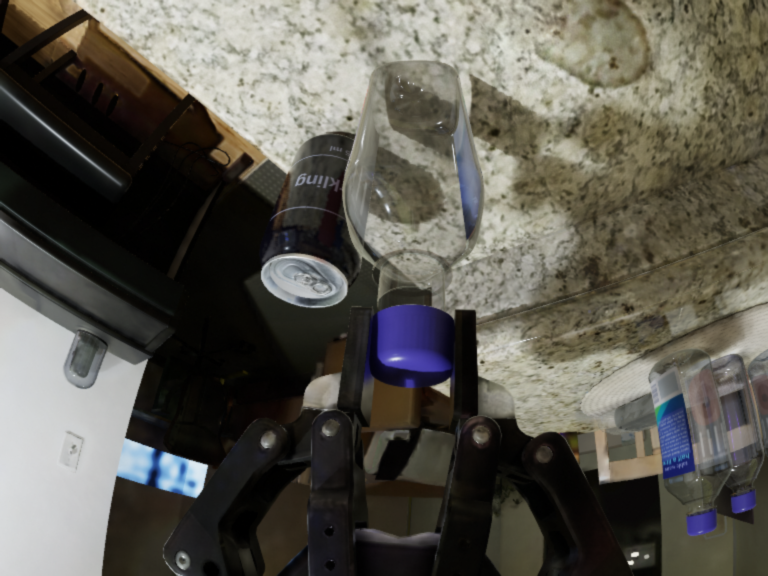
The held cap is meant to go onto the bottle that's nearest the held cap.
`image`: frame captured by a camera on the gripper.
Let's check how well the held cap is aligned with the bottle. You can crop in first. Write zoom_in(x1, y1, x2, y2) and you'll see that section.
zoom_in(340, 260, 470, 390)
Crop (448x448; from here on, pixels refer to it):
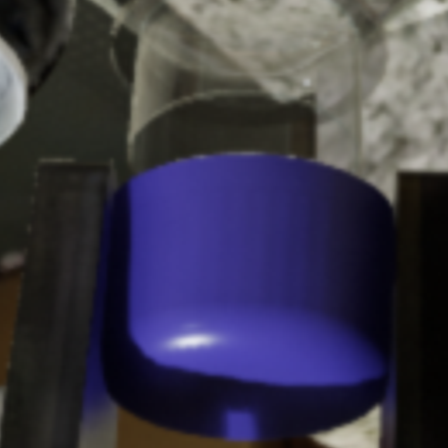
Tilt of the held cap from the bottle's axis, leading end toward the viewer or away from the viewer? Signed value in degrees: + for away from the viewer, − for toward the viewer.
-1.0
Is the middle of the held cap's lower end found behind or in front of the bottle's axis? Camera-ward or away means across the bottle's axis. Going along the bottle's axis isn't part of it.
behind
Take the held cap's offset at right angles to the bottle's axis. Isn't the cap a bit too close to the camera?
No
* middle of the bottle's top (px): [245, 163]
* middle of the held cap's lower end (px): [249, 225]
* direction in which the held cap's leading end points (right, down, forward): [0.06, -0.84, 0.55]
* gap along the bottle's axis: 6.6 mm
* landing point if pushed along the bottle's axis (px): [251, 171]
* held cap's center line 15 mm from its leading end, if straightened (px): [244, 356]
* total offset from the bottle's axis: 1.8 mm
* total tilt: 1.2 deg
